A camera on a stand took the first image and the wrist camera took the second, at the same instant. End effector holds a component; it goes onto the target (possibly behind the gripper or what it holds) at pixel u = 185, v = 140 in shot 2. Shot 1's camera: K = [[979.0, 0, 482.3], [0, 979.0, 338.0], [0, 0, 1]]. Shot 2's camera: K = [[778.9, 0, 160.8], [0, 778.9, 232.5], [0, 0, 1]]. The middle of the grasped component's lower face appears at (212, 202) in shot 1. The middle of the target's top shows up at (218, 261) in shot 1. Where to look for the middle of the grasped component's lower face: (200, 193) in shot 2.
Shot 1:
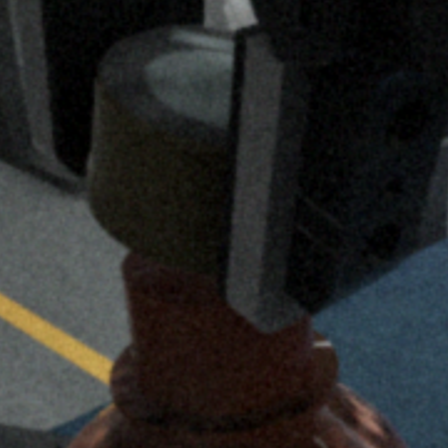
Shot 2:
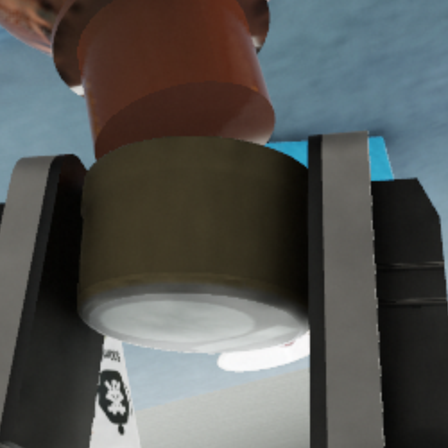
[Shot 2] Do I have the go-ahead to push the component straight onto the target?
No. Tilt the component's rear end 14.7° right, pivoting on its leading end. Then guide it straight on.
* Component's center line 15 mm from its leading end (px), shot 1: (224, 101)
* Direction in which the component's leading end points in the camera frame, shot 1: [-0.27, 0.73, 0.62]
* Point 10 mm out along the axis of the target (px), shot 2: (200, 203)
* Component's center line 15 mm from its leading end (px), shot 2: (195, 302)
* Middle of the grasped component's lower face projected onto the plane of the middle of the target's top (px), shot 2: (187, 139)
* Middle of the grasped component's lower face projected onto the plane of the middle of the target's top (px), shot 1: (217, 260)

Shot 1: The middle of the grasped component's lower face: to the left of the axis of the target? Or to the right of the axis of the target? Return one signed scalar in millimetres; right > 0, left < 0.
-0.1
